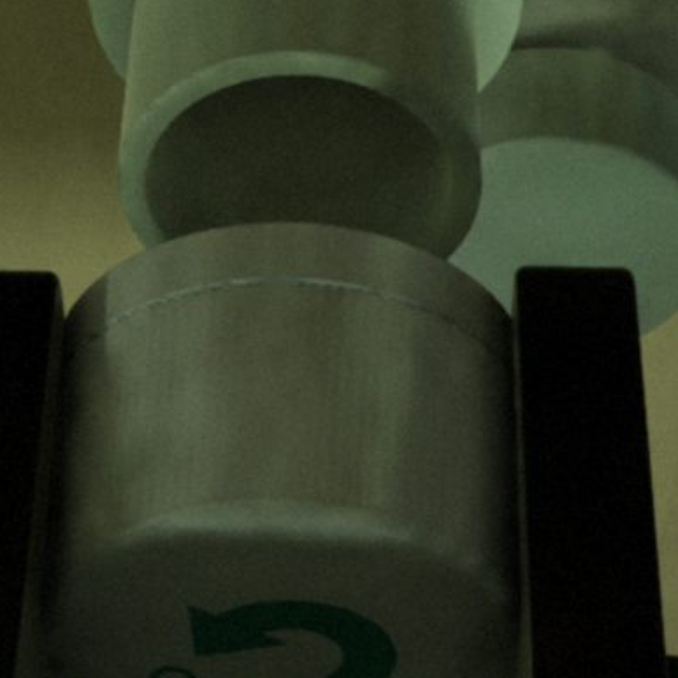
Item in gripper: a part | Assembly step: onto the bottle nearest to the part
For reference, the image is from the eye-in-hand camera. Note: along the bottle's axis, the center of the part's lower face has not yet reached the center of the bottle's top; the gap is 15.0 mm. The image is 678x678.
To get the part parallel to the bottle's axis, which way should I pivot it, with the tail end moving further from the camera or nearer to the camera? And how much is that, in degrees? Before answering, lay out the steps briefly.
Leading end at x=290, y=372
20 mm back along its center line: x=282, y=643
If it were straight, that would be at x=282, y=629
The difference has a component of 14.4 px further from the camera
At about 9.89 px/mm, that's 14.4 / 9.89 = 1.5 mm
Its tail end leans asin(1.5 / 20) = 4° that way, so its leading end points nearer to the camera
Final answer: nearer, 4°

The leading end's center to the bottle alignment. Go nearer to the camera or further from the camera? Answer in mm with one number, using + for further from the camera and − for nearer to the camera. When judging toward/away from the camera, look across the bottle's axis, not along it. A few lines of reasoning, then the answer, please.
Leading end at x=290, y=372, bottle at x=298, y=190
Gap along the axis ≈ 15.0 mm
Pushed straight on, it lands at x=295, y=208
Its miss has a component of 17.5 px further from the camera
Scale that way ≈ 10.22 px/mm
Offset = 17.5 / 10.22 = 1.7 mm
Final answer: -1.7
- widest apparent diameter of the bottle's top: 368 px
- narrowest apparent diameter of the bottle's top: 260 px
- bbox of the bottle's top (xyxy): [115, 53, 483, 314]
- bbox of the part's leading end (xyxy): [54, 220, 527, 505]
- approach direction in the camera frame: [0.04, -0.68, 0.73]
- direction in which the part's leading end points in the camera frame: [0.04, -0.73, 0.68]
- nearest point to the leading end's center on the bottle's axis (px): x=293, y=355
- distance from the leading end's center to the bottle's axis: 1.7 mm
